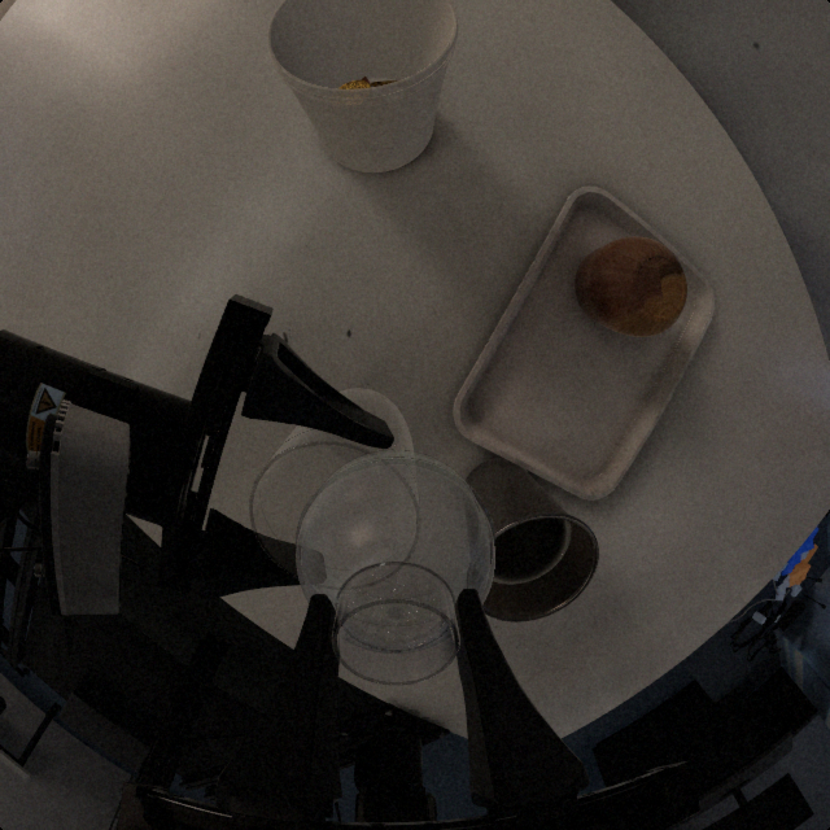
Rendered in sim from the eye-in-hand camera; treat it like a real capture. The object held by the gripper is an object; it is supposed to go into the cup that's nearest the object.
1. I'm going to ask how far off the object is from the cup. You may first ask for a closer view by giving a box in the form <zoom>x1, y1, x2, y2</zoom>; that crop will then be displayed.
<zoom>160, 360, 610, 810</zoom>
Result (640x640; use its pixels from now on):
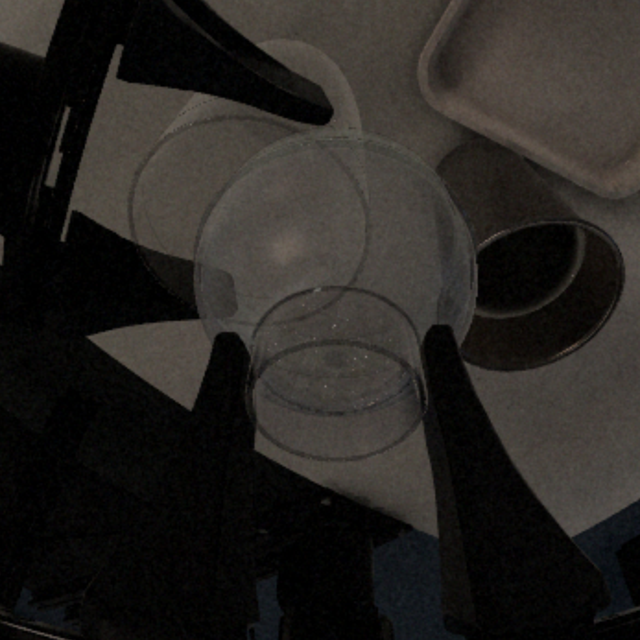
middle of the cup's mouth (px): [246, 232]
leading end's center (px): [336, 243]
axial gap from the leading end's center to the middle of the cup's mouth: 7 mm
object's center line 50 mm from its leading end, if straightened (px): [334, 346]
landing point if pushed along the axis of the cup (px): [336, 232]
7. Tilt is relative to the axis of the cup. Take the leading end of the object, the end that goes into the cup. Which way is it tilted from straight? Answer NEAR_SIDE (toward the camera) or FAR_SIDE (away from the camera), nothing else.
FAR_SIDE
